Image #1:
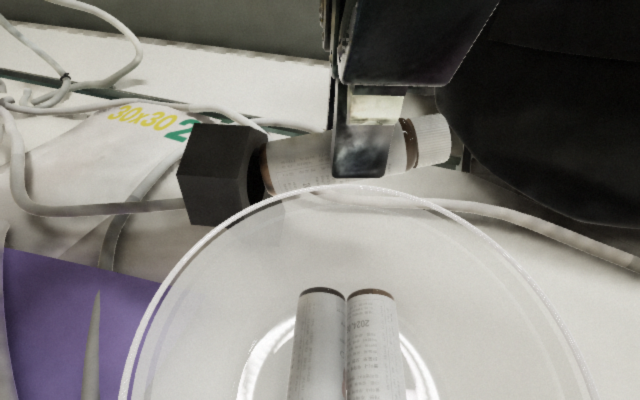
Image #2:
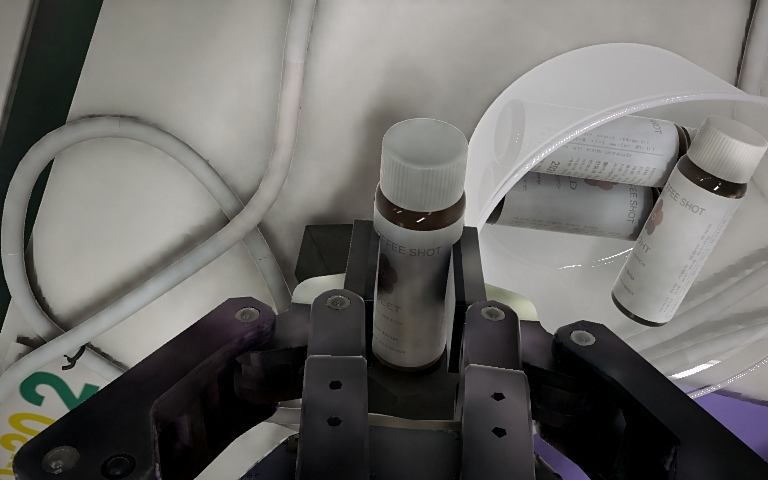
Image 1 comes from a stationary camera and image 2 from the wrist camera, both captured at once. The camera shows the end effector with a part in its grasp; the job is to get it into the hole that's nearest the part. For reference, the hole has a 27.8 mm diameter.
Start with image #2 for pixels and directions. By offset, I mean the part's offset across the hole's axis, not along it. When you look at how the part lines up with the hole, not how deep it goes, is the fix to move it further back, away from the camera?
Yes

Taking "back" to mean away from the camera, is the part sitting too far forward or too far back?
too far forward

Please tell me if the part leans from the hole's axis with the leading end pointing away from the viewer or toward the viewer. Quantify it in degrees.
12° away

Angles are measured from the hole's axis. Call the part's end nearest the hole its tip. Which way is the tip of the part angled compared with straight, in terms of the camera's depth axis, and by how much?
Away from the camera, 12°
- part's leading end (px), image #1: (265, 170)
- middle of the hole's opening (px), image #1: (257, 178)
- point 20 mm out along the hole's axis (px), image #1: (301, 181)
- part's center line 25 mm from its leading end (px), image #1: (321, 159)
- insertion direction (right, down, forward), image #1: [-0.99, -0.08, 0.11]
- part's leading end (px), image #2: (407, 343)
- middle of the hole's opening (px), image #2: (405, 343)
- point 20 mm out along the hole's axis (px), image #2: (422, 297)
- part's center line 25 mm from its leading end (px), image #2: (412, 289)
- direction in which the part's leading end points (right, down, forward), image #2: [-0.04, 0.73, 0.69]
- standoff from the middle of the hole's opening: 4 mm
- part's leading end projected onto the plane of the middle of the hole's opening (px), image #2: (403, 352)
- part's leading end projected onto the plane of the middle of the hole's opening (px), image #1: (256, 169)
